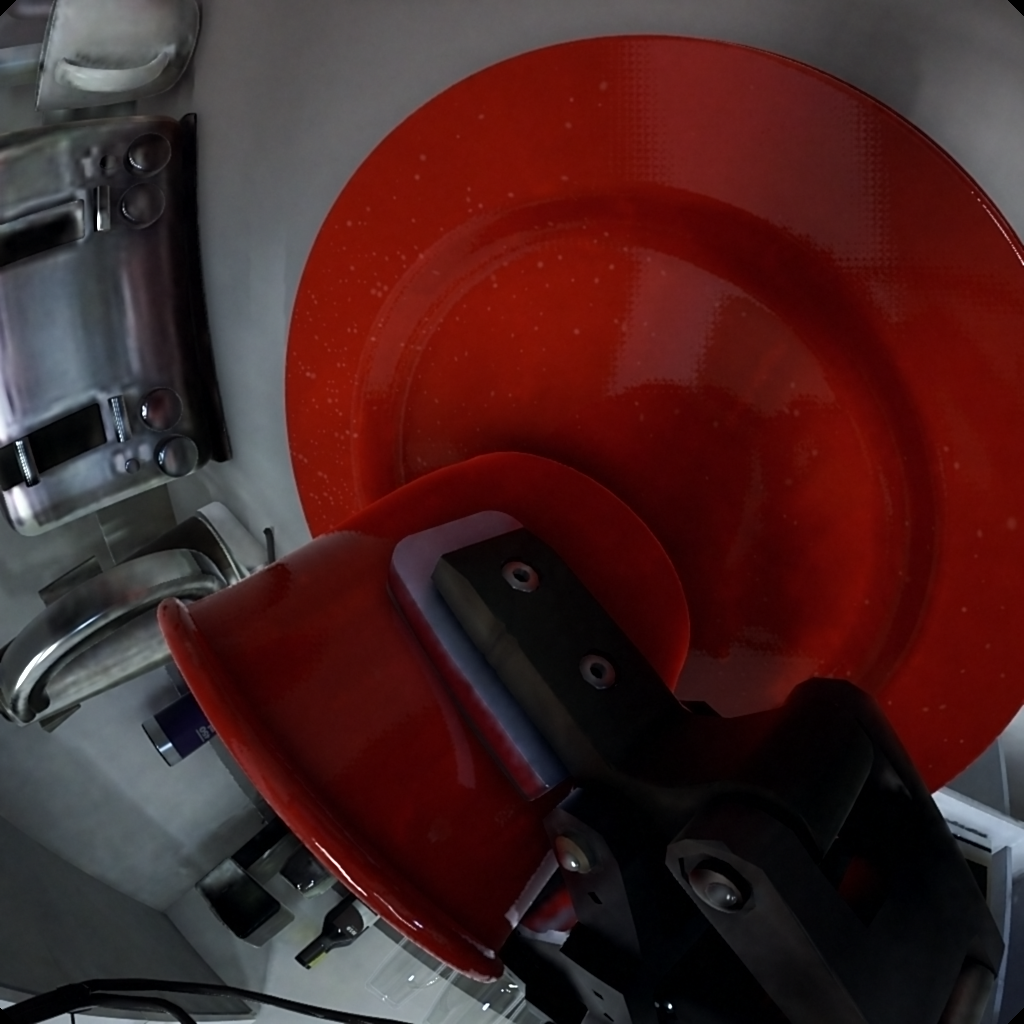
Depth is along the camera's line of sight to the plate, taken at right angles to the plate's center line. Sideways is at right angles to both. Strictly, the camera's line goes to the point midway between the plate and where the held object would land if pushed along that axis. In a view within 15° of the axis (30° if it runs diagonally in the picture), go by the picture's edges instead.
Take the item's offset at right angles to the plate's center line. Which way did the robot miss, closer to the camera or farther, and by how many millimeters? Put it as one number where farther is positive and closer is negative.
+0.6 mm
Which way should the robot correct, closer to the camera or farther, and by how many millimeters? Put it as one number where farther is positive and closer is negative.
-0.6 mm
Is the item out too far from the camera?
Yes
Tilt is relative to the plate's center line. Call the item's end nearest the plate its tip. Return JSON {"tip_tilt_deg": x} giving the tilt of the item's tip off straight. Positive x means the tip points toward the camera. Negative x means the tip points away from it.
{"tip_tilt_deg": 5.1}
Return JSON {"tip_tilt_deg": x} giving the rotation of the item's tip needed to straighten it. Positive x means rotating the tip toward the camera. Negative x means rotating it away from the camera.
{"tip_tilt_deg": -5.1}
